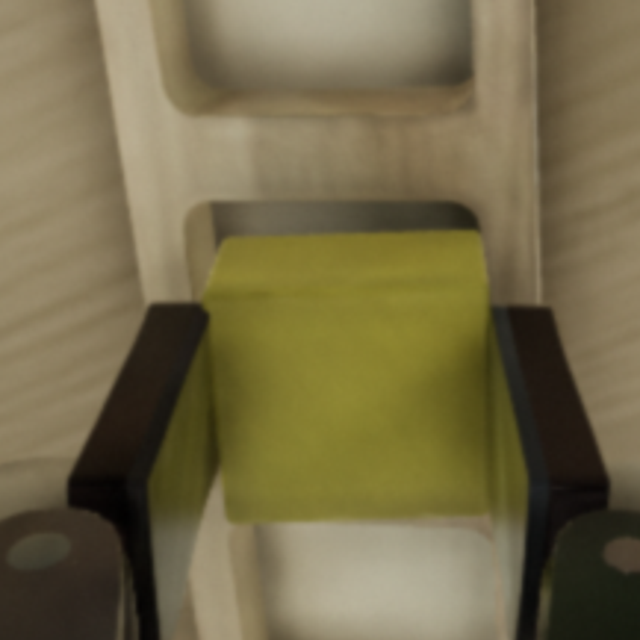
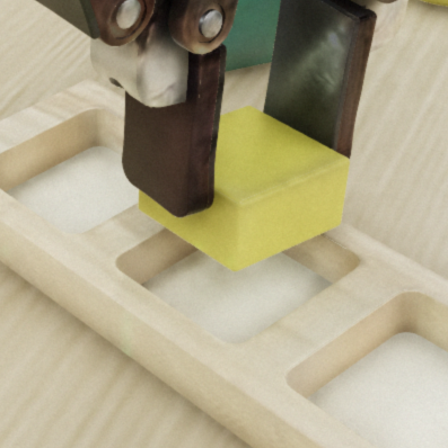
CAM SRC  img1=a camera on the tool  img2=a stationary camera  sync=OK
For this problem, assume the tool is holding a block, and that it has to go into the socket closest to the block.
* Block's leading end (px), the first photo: [357, 342]
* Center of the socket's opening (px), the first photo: [339, 336]
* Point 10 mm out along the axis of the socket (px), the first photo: [324, 374]
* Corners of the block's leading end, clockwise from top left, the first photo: [221, 234], [480, 226], [482, 441], [243, 449]
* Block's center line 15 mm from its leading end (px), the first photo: [352, 404]
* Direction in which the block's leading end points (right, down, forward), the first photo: [-0.02, -0.36, 0.93]
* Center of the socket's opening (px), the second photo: [236, 261]
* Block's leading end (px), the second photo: [238, 218]
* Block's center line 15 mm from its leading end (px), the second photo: [245, 156]
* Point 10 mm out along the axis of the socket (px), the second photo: [235, 224]
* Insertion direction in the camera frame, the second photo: [0.04, 0.77, 0.64]
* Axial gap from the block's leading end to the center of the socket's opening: 7.5 mm
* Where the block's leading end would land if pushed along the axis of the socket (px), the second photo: [239, 246]
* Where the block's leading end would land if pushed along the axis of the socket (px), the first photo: [367, 314]
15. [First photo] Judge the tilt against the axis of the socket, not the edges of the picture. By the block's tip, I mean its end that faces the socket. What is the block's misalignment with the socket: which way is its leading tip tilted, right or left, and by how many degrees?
Left, 7 degrees
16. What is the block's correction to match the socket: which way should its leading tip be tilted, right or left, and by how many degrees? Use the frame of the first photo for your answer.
Right, 7 degrees
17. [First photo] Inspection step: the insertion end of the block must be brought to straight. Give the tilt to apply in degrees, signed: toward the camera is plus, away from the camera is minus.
4°
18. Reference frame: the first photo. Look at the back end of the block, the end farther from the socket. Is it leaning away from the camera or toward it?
Toward it
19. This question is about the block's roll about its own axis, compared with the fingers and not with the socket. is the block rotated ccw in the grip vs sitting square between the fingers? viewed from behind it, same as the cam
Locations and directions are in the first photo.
yes
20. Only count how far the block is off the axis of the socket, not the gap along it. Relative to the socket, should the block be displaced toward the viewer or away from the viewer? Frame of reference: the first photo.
Away from the viewer
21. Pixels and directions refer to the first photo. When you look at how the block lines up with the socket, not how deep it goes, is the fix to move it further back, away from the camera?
Yes
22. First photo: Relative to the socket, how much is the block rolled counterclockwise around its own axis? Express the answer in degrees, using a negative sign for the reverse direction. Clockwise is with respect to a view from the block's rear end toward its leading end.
-1
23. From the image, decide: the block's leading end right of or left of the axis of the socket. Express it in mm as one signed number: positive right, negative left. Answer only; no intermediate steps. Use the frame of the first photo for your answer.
2.5
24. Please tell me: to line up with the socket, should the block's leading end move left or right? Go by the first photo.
Left
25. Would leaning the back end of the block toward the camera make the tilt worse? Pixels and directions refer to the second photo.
No
